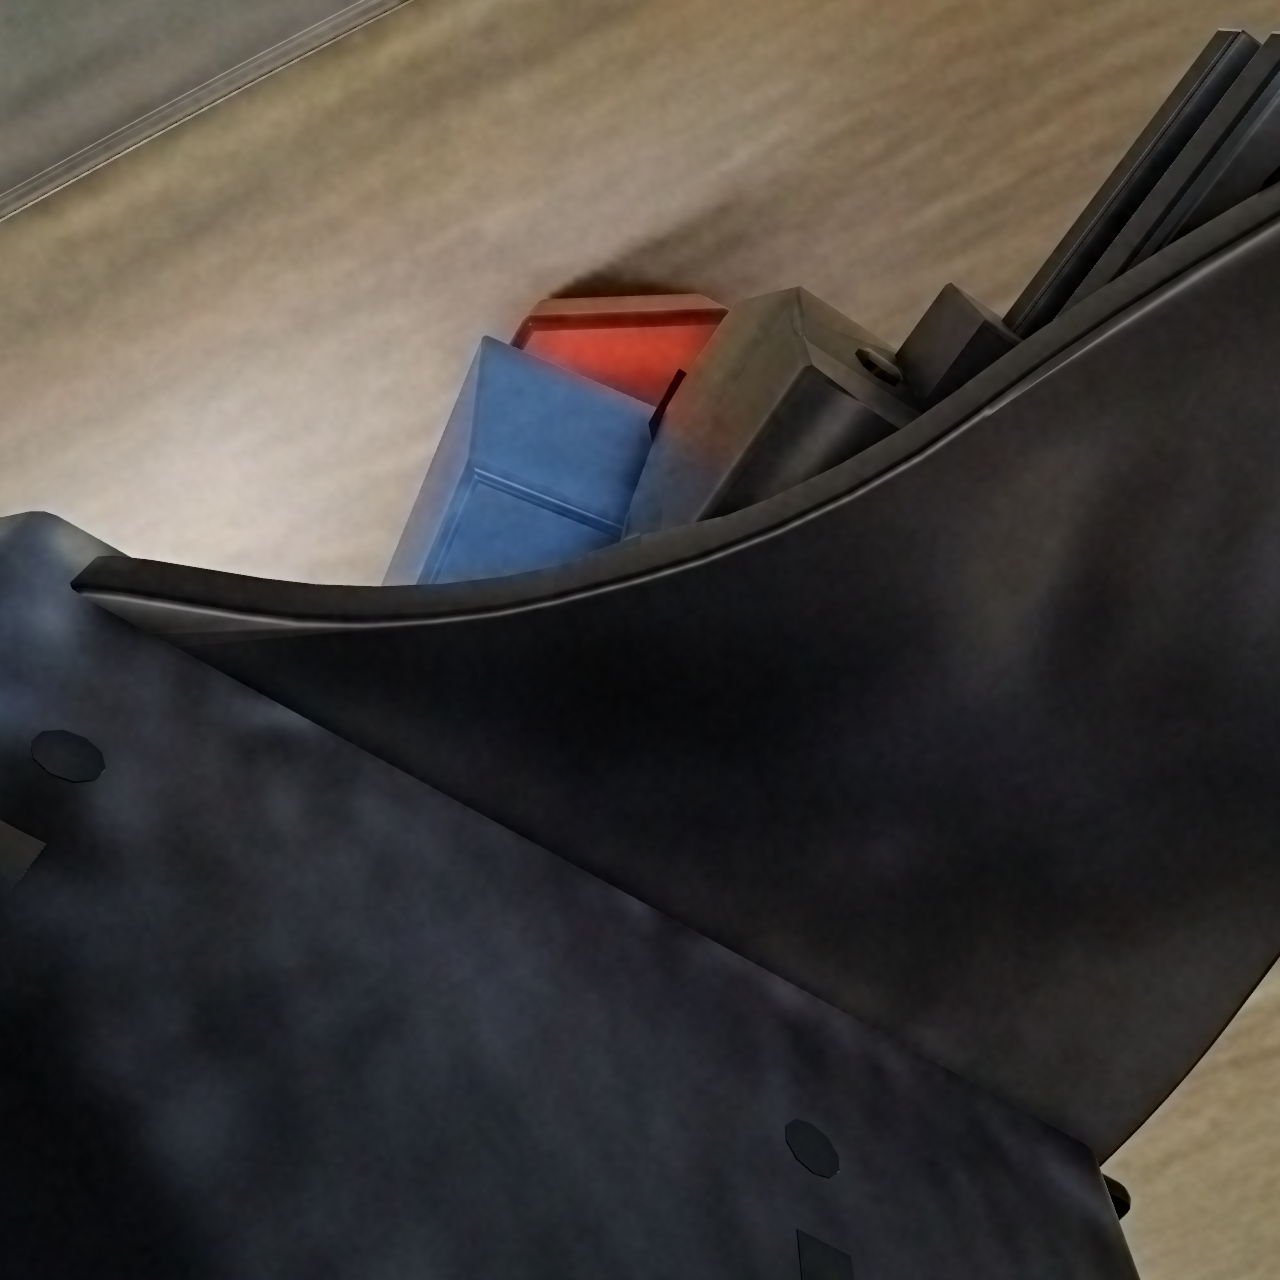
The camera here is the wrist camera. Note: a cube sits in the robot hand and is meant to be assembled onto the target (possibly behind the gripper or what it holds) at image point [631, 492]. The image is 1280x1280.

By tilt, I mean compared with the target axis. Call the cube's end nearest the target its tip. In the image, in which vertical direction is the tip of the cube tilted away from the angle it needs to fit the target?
Up
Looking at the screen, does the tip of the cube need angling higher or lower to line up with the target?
Lower
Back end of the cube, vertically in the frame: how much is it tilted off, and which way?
11°, down
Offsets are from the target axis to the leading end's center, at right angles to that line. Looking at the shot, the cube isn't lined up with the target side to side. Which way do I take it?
Right
